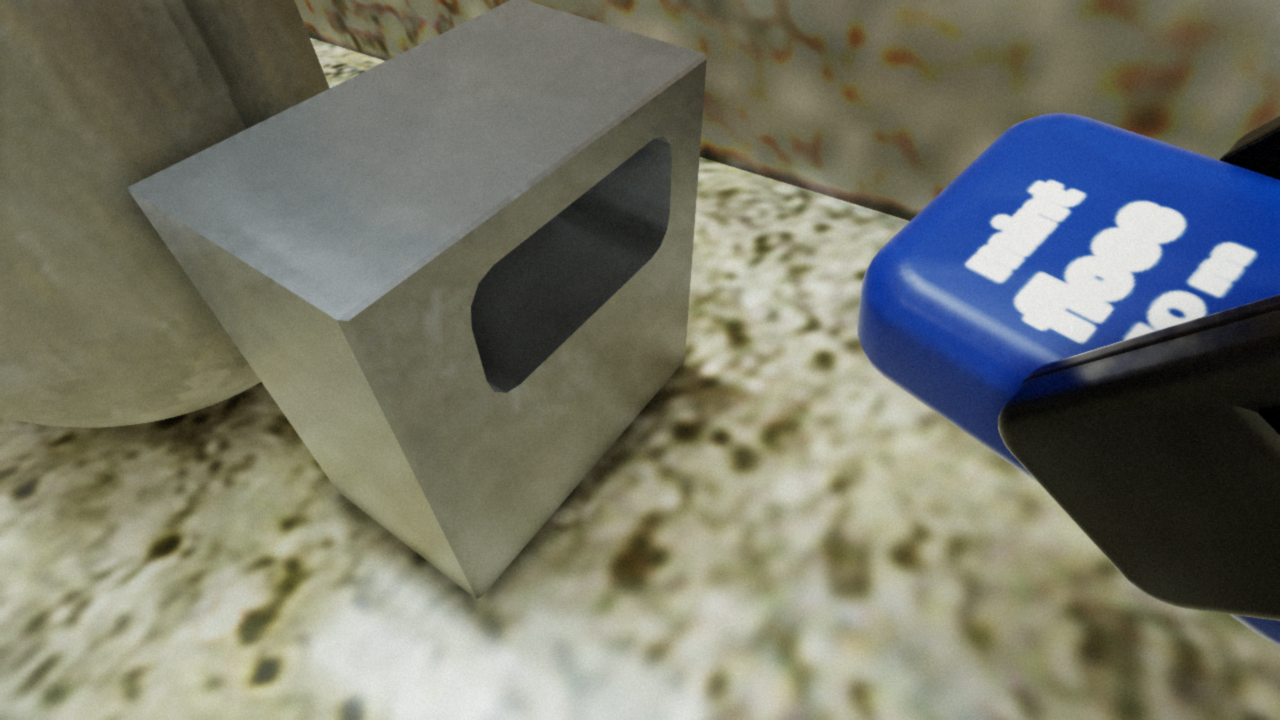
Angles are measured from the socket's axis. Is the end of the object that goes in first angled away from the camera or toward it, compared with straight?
away
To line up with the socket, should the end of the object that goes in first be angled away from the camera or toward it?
toward
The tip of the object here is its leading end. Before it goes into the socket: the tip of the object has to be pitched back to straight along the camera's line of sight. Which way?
Toward the lens
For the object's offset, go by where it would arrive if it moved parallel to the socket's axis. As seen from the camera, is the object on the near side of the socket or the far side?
far
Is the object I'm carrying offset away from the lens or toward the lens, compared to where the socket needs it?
It's offset away from the lens.
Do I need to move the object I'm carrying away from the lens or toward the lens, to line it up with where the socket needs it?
I need to move it toward the lens.
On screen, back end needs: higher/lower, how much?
Higher, 7.5°
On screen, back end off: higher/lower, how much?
Lower, 7.5°
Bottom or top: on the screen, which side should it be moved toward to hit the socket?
bottom
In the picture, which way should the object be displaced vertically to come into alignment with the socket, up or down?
Down
